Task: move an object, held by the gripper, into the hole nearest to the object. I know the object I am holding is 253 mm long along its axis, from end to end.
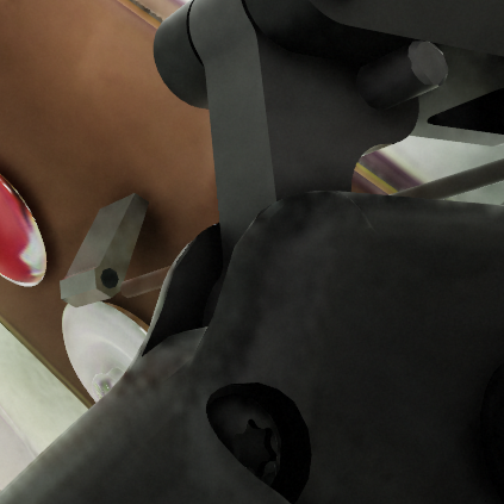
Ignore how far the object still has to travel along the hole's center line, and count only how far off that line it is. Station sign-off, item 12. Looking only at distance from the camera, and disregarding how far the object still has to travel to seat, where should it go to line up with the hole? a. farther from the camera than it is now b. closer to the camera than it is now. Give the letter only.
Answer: a
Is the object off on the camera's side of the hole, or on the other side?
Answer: the camera's side
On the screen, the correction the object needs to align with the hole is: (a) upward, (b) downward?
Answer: (a) upward
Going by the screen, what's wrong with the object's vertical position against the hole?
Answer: It's low
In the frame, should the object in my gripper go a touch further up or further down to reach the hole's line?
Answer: up
